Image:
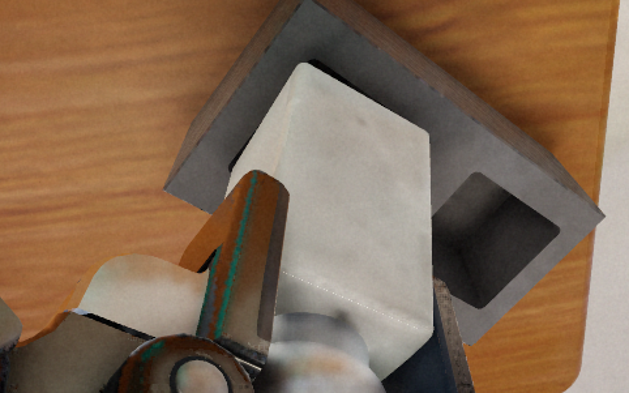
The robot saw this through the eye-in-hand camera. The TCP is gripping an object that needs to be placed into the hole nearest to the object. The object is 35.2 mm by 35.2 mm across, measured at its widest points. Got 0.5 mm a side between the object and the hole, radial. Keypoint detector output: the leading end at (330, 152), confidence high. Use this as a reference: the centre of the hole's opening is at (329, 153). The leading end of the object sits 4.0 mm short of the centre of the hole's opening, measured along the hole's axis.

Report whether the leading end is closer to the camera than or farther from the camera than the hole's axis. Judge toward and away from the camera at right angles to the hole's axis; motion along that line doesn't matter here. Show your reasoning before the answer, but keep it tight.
Leading end at (330, 152), hole at (329, 153)
Gap along the axis ≈ 4.0 mm
Pushed straight in, it lands at (329, 145)
Its miss has a component of 8.4 px closer to the camera
Scale that way ≈ 3.57 px/mm
Offset = 8.4 / 3.57 = 2.4 mm
So: Closer
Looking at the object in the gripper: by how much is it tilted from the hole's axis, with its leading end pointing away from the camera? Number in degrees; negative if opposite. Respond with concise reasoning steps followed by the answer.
If it were straight, the object would be seen about 28° from end-on
It's seen about 32° from end-on
Its tail end leans 32 - 28 = 4° farther from the camera, so its leading end points closer to the camera
So: -4
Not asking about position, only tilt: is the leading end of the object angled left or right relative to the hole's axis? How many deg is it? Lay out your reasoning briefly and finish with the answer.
Leading end at (330, 152)
50 mm back along its center line: (308, 318)
If it were straight, that would be at (344, 301)
The difference has a component of 37.2 px left
At about 6.37 px/mm, that's 37.2 / 6.37 = 5.8 mm
Its tail end leans asin(5.8 / 50) = 7° that way, so its leading end points right
So: Right, 7°
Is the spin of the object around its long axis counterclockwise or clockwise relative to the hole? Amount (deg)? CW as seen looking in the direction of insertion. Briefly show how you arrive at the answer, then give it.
Across its leading end, its midline runs from (263, 117) to (391, 184)
Matched to the hole, that would run from (267, 112) to (387, 189)
So it's rolled about 6° counterclockwise
So: Counterclockwise, 6°
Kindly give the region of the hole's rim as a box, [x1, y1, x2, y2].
[224, 55, 429, 235]
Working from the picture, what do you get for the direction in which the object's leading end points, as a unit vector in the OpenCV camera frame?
[-0.05, -0.50, 0.87]
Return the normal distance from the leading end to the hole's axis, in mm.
2.4 mm
